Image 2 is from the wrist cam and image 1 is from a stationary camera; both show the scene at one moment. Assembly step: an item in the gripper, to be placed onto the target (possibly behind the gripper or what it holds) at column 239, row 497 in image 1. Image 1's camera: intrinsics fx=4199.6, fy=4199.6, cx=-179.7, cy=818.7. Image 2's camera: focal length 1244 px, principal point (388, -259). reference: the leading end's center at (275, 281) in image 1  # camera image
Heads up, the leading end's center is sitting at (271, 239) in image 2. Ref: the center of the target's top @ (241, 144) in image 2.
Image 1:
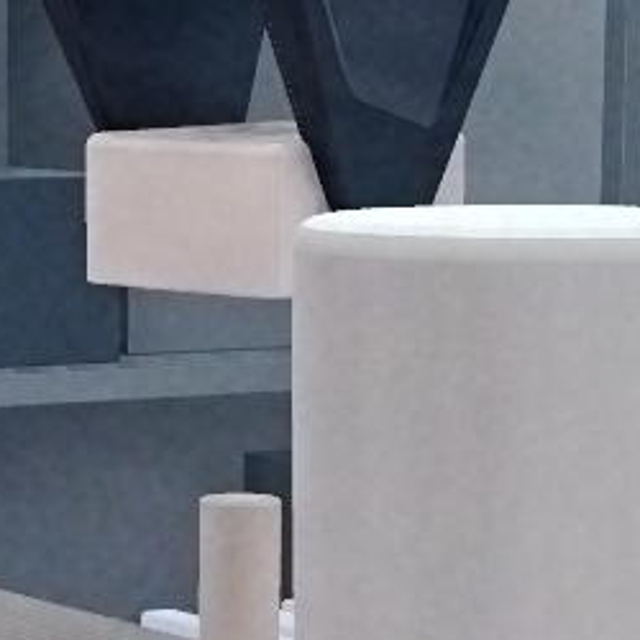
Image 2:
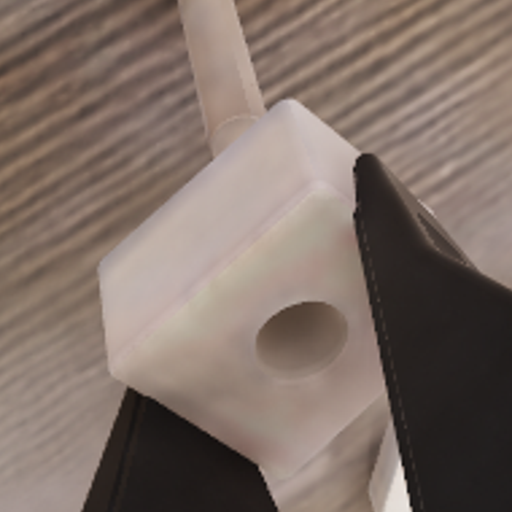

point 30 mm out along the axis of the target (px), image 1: (243, 215)
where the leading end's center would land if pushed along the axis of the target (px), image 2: (240, 122)
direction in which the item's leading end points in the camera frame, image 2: [-0.29, -0.33, 0.90]
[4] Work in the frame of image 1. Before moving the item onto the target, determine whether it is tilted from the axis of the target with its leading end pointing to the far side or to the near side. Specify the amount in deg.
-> far side, 1°
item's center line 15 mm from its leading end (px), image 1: (275, 138)
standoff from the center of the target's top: 23 mm
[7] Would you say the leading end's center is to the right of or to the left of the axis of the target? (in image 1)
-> right
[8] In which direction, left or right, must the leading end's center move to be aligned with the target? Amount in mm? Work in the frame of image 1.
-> left, 3 mm
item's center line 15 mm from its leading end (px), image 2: (299, 336)
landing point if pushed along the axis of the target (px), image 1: (272, 497)
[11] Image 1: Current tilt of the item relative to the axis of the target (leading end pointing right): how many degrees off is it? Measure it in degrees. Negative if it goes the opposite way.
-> 1
